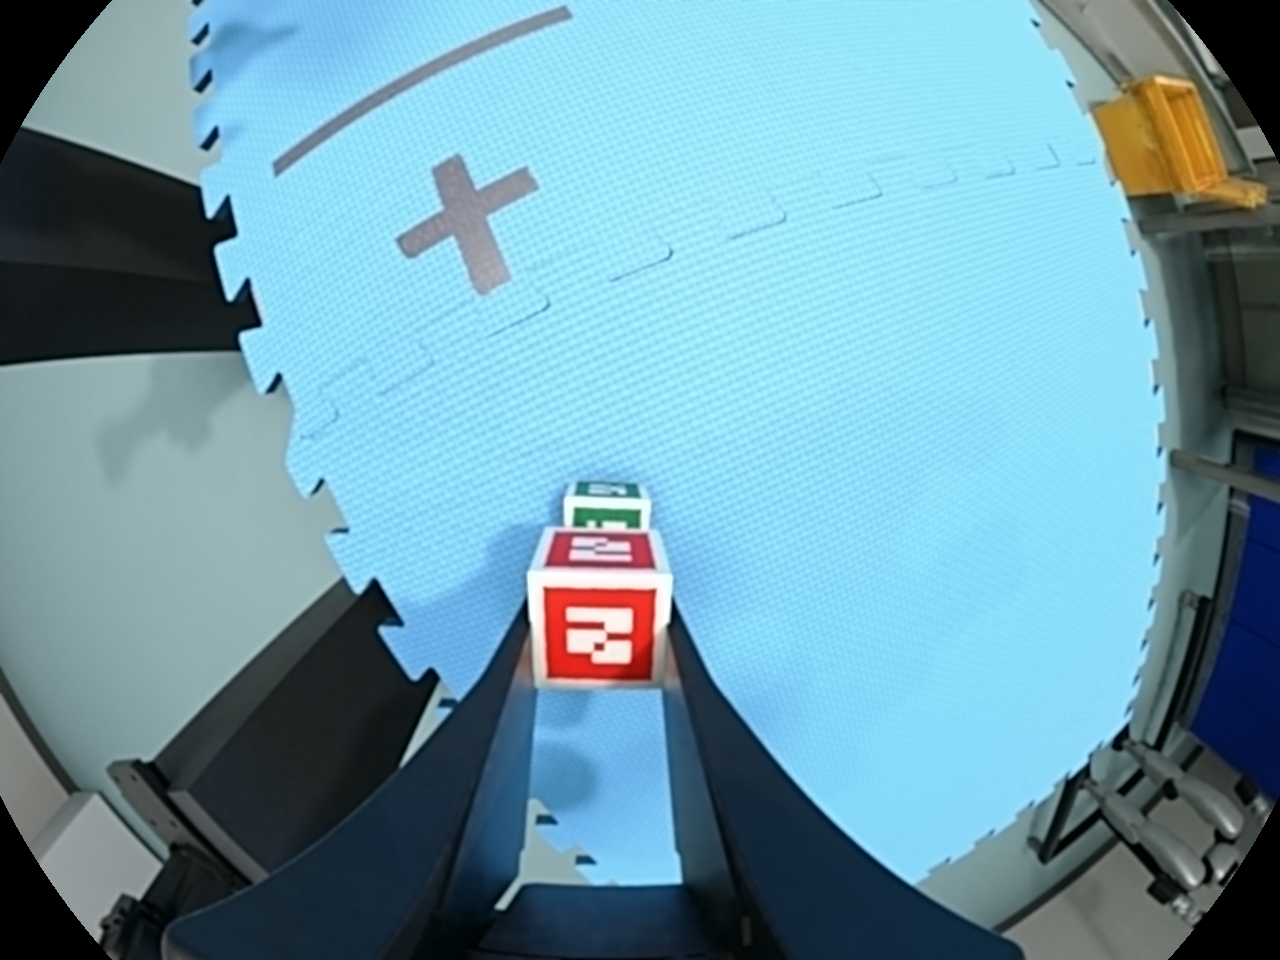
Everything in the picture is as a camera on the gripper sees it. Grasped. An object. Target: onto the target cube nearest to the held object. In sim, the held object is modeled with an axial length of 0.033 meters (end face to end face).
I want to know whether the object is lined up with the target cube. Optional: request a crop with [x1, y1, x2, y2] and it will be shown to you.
[490, 440, 720, 670]
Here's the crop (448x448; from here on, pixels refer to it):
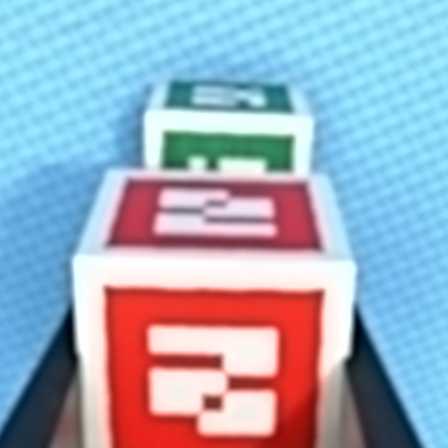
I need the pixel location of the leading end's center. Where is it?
(215, 272)
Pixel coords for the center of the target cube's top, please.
(226, 194)
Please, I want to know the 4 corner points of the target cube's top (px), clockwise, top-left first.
(145, 112), (313, 118), (303, 272), (143, 266)
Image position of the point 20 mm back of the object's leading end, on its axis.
(214, 333)
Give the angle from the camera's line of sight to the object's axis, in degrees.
25
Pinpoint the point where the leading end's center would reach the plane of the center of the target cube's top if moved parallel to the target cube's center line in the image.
(217, 176)
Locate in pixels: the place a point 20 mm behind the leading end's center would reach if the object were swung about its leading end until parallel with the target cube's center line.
(215, 333)
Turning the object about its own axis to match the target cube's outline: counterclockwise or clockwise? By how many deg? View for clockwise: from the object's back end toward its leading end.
1° clockwise
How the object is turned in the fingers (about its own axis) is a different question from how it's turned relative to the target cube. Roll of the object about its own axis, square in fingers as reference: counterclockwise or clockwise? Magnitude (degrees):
0°
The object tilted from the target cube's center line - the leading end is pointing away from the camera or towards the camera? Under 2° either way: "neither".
neither
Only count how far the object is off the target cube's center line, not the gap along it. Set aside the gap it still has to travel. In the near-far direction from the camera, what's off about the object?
It's too near the camera.
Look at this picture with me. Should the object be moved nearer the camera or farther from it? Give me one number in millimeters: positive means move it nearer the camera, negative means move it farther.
-4 mm
